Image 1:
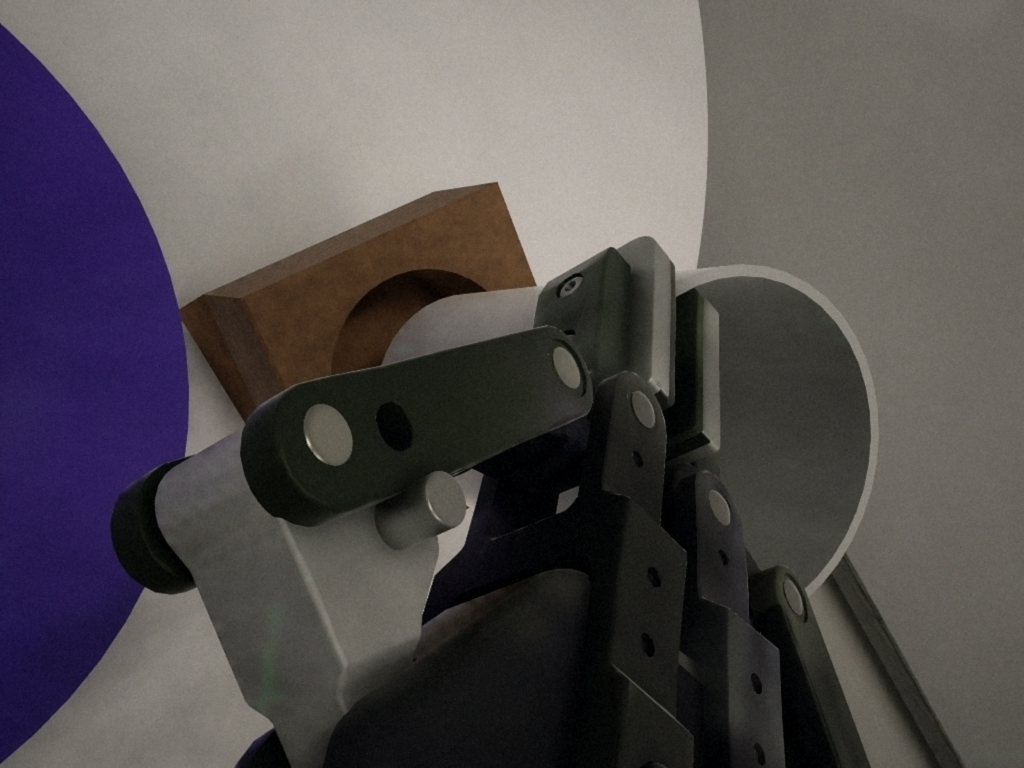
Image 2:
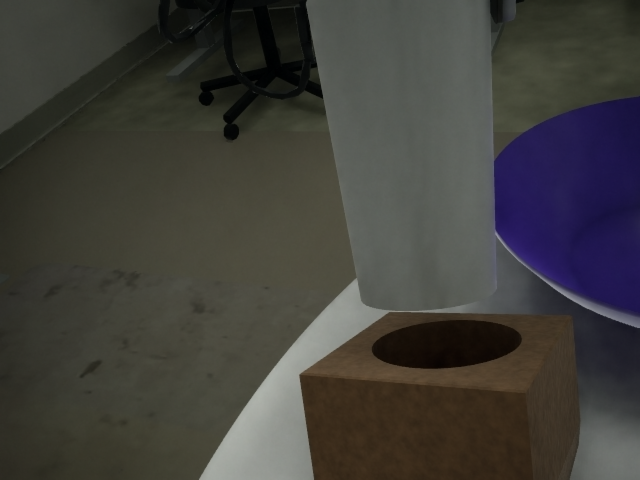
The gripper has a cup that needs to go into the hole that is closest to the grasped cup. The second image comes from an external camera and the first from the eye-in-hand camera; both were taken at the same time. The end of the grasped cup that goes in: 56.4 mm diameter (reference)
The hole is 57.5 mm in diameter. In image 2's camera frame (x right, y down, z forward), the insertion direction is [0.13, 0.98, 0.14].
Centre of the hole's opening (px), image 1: (429, 371)
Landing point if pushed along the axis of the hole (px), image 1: (438, 384)
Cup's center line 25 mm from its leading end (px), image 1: (512, 401)
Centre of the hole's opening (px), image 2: (445, 341)
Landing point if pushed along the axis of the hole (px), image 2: (433, 342)
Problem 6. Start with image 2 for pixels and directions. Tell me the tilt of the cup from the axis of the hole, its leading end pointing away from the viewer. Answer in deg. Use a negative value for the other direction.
0
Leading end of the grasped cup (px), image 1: (469, 391)
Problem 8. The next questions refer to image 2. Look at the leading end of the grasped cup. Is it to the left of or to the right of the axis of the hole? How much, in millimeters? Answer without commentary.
4.6 mm left
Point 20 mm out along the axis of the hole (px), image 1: (459, 378)
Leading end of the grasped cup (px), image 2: (427, 292)
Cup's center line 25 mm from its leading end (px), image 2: (420, 228)
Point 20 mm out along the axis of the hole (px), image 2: (439, 292)
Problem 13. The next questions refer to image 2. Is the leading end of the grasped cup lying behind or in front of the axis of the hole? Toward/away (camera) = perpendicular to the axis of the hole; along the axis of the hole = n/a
Behind
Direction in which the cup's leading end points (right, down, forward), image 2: [0.12, 0.98, 0.14]
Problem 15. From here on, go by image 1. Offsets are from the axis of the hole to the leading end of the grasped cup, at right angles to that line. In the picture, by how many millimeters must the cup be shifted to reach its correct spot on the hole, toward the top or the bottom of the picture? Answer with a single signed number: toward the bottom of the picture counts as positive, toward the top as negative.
-2.9 mm
